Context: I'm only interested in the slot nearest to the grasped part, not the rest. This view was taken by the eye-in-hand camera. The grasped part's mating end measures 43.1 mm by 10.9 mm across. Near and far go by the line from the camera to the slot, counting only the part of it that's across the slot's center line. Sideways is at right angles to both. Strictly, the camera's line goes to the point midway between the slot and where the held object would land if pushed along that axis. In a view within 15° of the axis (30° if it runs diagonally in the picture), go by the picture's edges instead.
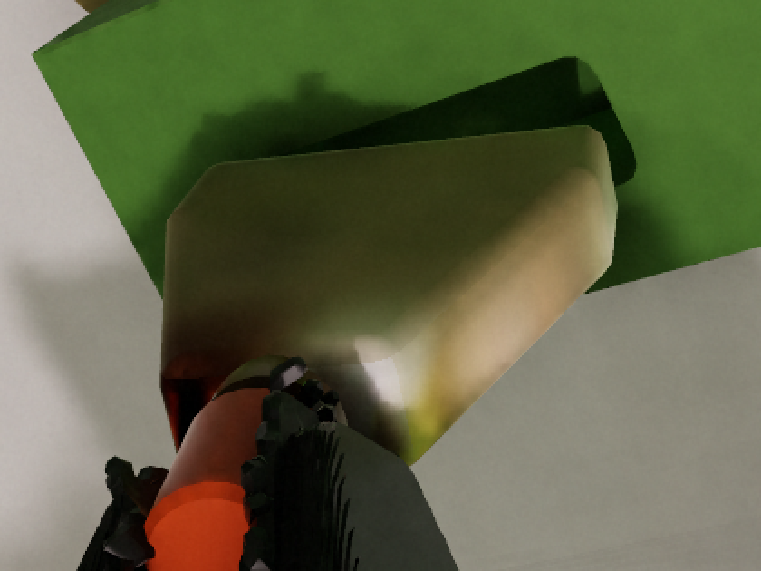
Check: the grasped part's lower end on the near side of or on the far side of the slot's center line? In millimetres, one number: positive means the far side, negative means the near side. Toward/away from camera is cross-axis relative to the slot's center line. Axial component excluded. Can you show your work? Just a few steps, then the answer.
Leading end at (408, 186), slot at (416, 178)
Gap along the axis ≈ 2.9 mm
Pushed straight in, it lands at (418, 173)
Its miss has a component of 5.1 px to the near side
Scale that way ≈ 8.03 px/mm
Offset = 5.1 / 8.03 = 0.6 mm
Answer: -0.6
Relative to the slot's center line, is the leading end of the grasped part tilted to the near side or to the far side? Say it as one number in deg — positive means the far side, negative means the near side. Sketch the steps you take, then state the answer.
If it were straight, the grasped part would be seen about 35° from end-on
It's seen about 28° from end-on
Its back end leans 35 - 28 = 7° to the near side, so its leading end points to the far side
Answer: 7
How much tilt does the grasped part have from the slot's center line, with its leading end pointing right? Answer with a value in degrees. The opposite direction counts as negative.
-3
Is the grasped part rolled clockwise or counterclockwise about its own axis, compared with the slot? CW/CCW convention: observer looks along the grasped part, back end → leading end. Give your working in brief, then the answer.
Across its leading end, its midline runs from (218, 205) to (612, 167)
Matched to the slot, that would run from (236, 251) to (595, 116)
So it's rolled about 15° clockwise
Answer: Clockwise
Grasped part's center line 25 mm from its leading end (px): (341, 305)
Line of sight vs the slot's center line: 35°
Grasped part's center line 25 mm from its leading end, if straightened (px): (310, 321)
